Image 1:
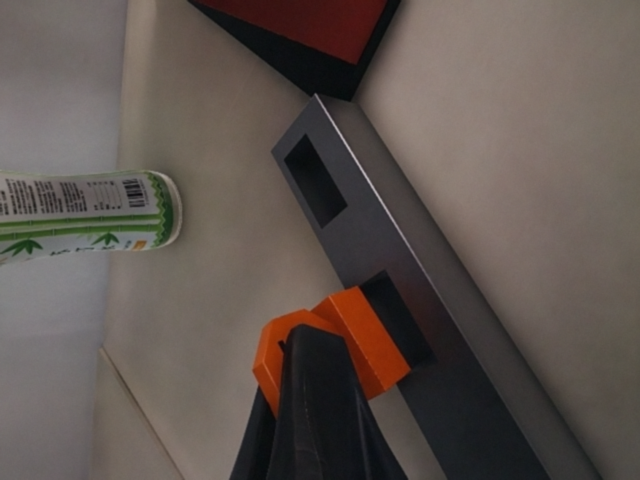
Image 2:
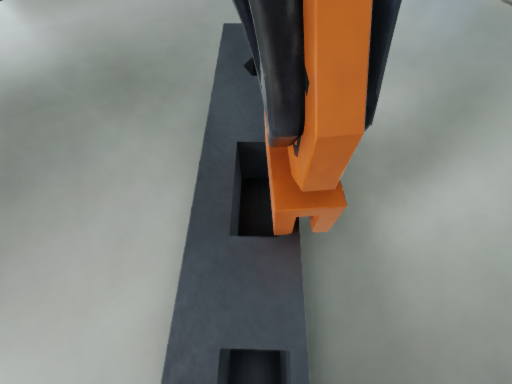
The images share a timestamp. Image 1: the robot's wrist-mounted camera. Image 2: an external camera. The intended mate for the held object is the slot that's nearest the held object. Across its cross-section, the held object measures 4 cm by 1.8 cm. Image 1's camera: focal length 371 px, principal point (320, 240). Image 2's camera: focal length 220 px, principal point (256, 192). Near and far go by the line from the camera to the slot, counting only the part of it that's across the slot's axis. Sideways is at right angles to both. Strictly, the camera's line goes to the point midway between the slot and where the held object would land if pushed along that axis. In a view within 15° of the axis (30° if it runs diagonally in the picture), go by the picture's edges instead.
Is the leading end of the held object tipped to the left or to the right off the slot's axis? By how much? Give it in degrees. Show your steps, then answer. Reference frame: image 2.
Leading end at (293, 181)
50 mm back along its center line: (317, 35)
If it were straight, that would be at (335, 35)
The difference has a component of 17.8 px to the left
At about 5.91 px/mm, that's 17.8 / 5.91 = 3.0 mm
Its back end leans asin(3.0 / 50) = 3° that way, so its leading end points to the right
=> 3 deg right
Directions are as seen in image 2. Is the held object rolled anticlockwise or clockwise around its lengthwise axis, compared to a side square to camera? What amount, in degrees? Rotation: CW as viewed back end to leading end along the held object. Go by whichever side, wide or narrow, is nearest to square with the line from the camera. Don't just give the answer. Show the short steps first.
Across its leading end, its midline runs from (269, 183) to (317, 179)
Square to the camera, that would run from (269, 178) to (317, 185)
So it's rolled about 16° anticlockwise
=> 16 deg anticlockwise
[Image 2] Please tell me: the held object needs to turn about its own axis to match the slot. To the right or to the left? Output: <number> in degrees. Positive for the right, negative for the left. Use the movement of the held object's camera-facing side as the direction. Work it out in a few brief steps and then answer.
Across its leading end, its midline runs from (269, 183) to (317, 179)
Matched to the slot, that would run from (269, 182) to (317, 181)
So it's rolled about 4° to the right
=> -4
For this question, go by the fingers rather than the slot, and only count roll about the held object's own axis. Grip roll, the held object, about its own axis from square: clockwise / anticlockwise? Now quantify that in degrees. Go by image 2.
3 deg anticlockwise
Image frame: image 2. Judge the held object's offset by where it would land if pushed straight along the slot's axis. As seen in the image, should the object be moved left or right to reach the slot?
Left
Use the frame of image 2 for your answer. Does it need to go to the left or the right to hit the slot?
left
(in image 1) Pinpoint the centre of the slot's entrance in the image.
(393, 322)
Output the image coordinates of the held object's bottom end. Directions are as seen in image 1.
(369, 335)
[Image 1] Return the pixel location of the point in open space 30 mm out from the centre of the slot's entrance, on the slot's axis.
(350, 347)
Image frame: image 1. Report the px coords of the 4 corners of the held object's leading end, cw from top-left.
(332, 306), (358, 285), (411, 370), (380, 386)
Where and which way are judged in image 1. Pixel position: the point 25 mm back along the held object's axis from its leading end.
(335, 354)
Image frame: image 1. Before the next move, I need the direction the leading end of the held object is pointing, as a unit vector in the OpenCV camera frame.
[0.62, -0.08, 0.78]
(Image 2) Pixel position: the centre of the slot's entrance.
(258, 183)
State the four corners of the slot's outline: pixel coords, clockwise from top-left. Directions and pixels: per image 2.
(237, 141), (282, 142), (285, 237), (229, 235)
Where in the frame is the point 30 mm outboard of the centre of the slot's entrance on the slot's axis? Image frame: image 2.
(259, 127)
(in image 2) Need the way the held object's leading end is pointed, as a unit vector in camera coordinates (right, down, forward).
[0.07, 0.46, 0.89]
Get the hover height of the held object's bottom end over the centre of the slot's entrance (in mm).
2.2
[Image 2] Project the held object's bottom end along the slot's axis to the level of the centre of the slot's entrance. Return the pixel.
(292, 184)
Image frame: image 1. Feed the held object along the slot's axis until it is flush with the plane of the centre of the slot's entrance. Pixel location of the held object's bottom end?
(372, 334)
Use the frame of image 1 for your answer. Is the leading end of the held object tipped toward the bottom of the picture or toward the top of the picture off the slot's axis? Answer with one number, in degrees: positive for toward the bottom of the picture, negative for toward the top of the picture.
0
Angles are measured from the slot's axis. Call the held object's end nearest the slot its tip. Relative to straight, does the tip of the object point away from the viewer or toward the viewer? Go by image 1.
away
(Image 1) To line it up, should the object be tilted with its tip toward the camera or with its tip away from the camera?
Tilt it 4° with its tip toward the camera.
